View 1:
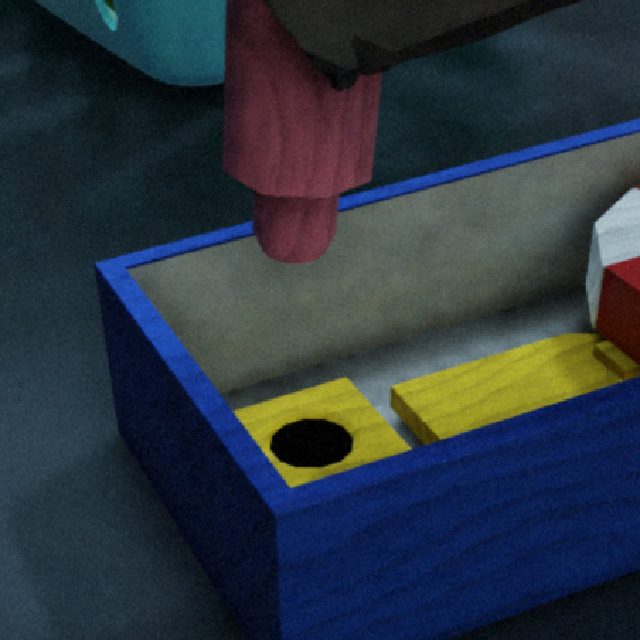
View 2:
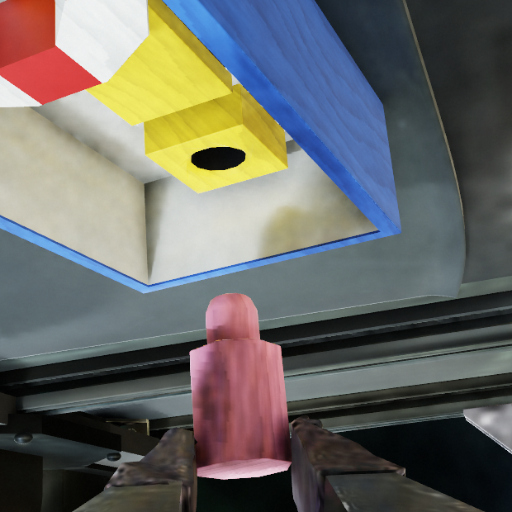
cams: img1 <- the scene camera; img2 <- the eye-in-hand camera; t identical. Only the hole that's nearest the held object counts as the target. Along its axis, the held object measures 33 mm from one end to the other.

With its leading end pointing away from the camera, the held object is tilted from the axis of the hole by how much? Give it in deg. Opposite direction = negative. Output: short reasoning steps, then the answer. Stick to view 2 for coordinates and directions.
If it were straight, the held object would be seen about 72° from end-on
It's seen about 68° from end-on
Its rear end leans 72 - 68 = 4° toward the camera, so its leading end points away from the camera
So: 4

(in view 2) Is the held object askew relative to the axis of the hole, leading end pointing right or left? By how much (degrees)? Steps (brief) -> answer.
Leading end at (230, 300)
30 mm back along its center line: (242, 453)
If it were straight, that would be at (241, 455)
The difference has a component of 0.9 px right
At about 5.48 px/mm, that's 0.9 / 5.48 = 0.2 mm
Its rear end leans asin(0.2 / 30) = 0° that way
So: 0 degrees

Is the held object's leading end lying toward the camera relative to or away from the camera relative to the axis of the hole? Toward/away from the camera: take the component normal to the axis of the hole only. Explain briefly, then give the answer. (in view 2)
View 2: leading end at (230, 300), hole at (218, 162)
View 1: leading end at (293, 248), hole at (311, 437)
Let g be the gap along the axis, d the offset away from view 2's camera, and s the offset to the right in view 2
s ≈ 0.3 mm
In view 2 it looks 26.7 mm out along the axis: 0.89 g + 0.46 d = 26.7
In view 1 it looks -1.7 mm across the axis (right is positive): -1.0 d - 0.01 s = -1.7
Solving: g = 29.1 mm, d = 1.7 mm
So: Away

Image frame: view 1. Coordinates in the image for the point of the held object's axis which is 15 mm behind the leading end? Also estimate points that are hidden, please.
(300, 131)

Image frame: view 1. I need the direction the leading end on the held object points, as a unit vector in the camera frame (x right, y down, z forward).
[-0.01, 0.74, 0.67]

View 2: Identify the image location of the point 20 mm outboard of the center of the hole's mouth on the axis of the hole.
(225, 253)

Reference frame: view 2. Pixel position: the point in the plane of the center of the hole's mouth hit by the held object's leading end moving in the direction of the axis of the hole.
(220, 166)

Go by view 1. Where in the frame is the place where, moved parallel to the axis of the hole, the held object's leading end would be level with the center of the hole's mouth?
(299, 439)

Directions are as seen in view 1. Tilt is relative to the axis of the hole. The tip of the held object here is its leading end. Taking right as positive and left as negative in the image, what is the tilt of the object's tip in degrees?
-5°

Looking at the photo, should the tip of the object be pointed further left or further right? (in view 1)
It should be pointed further right.
